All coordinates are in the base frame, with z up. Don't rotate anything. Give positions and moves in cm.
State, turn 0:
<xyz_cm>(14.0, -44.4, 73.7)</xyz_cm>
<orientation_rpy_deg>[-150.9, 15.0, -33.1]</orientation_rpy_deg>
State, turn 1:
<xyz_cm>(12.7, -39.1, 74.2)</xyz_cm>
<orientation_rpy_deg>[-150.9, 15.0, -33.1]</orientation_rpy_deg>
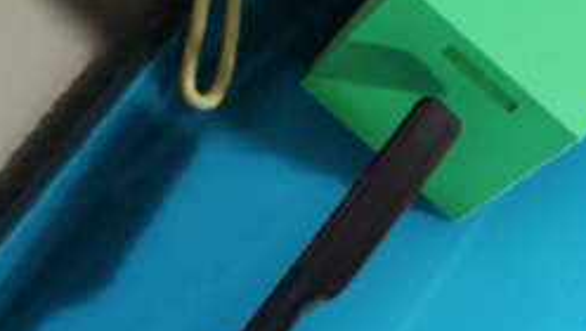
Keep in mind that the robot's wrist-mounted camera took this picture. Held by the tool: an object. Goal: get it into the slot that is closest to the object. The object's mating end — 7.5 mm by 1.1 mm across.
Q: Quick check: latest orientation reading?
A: [-150.9, 15.0, -33.1]
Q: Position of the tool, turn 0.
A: (14.0, -44.4, 73.7)
